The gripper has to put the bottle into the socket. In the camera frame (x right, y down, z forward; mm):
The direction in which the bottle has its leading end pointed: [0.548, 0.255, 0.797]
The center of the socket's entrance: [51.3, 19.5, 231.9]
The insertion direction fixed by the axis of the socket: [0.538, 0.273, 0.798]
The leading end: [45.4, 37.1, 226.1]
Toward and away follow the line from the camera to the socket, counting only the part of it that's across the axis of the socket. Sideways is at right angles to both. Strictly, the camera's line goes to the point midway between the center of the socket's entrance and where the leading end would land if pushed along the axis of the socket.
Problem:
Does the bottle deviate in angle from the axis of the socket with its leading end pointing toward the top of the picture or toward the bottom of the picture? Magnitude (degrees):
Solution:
up, 1°
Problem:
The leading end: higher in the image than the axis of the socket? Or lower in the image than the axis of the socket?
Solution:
lower
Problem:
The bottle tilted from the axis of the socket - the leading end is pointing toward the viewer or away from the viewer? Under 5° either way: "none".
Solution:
none
